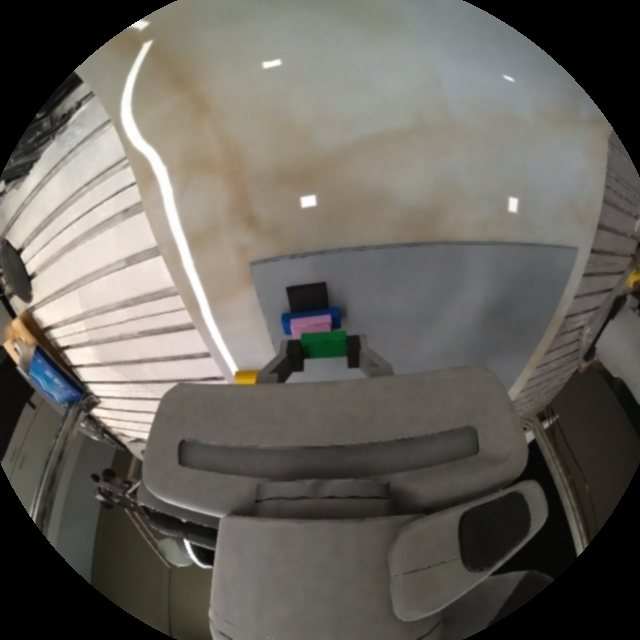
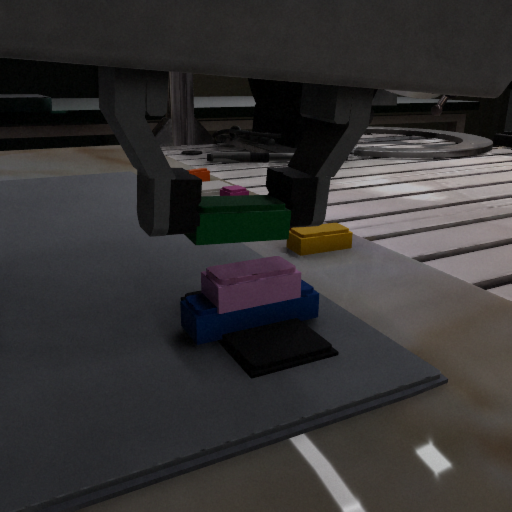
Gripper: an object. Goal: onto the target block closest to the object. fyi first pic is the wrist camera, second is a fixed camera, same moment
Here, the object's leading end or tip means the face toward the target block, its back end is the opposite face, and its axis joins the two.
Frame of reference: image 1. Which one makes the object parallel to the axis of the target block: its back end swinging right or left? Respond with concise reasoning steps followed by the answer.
Leading end at (324, 340)
10 mm back along its center line: (324, 349)
If it were straight, that would be at (325, 350)
The difference has a component of 0.9 px left
At about 1.44 px/mm, that's 0.9 / 1.44 = 0.6 mm
Its back end leans asin(0.6 / 10) = 3° that way, so its leading end points right
Answer: right
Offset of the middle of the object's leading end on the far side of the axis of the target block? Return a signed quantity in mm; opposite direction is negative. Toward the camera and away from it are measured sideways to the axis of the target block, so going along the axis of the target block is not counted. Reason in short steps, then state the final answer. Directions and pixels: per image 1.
Image 1: leading end at (324, 340), target block at (312, 333)
Image 2: leading end at (234, 234), target block at (251, 266)
Let g be the gap along the axis, d the offset away from image 1's camera, and s the offset to the right in image 1
s ≈ 8.5 mm
In image 1 it looks 5.2 mm out along the axis: 0.66 g + 0.75 d - 0.03 s = 5.2
In image 2 it looks 10.4 mm out along the axis: 0.94 g + 0.32 d - 0.14 s = 10.4
Solving: g = 14.1 mm, d = -5.1 mm
Answer: -5.1
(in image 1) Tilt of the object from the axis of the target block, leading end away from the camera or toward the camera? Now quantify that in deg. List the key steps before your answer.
If it were straight, the object would be seen about 43° from end-on
It's seen about 42° from end-on
Its back end leans 43 - 42 = 1° toward the camera, so its leading end points away from the camera
Answer: away, 1 degree
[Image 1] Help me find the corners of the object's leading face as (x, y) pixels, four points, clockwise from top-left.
(300, 333), (346, 330), (346, 346), (303, 349)
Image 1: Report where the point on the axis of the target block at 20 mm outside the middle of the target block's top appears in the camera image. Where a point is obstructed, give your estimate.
(313, 352)
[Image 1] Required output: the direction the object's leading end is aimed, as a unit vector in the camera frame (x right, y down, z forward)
[0.00, -0.61, 0.80]
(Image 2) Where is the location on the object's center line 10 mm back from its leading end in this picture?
(236, 205)
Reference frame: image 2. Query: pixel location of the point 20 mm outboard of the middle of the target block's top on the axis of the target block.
(251, 211)
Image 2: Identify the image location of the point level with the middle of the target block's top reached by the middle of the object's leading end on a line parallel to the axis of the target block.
(234, 275)
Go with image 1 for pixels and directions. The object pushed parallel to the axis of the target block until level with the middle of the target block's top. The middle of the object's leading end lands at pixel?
(322, 327)
